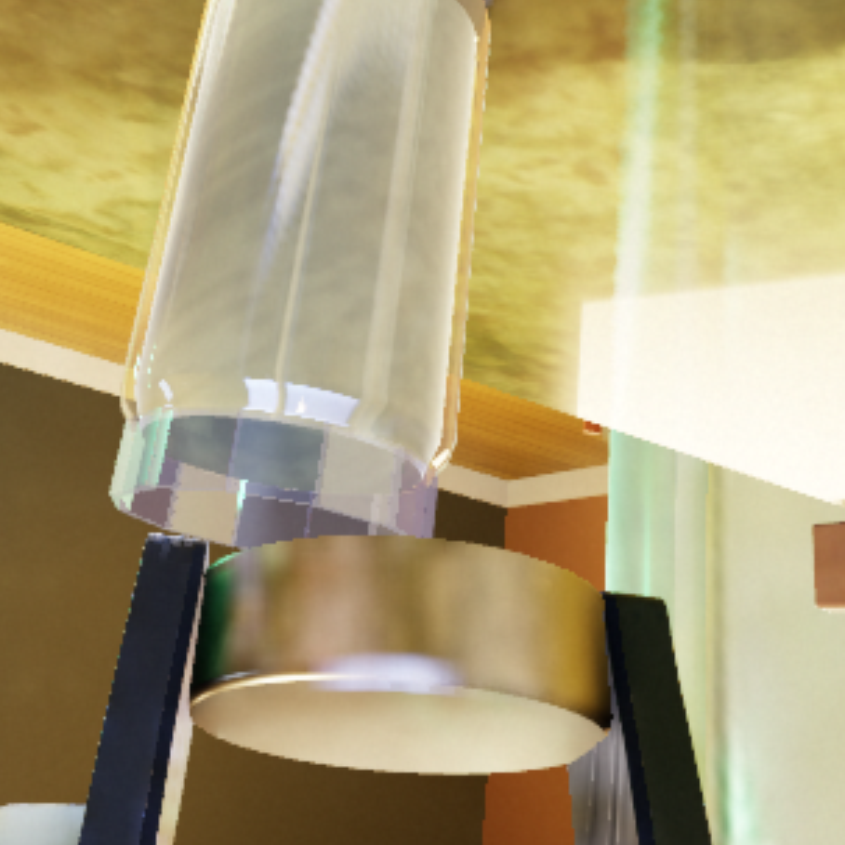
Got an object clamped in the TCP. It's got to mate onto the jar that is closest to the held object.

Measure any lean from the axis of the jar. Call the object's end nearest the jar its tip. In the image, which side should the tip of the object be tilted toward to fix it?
Right

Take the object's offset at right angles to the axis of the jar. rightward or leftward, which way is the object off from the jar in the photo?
rightward

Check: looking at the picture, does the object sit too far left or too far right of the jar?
Too far right

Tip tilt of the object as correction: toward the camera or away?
As correction, the tip should be tilted 11° toward the camera.

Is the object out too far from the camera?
No

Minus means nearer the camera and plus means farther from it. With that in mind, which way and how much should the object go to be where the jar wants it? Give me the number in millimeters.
+7.6 mm
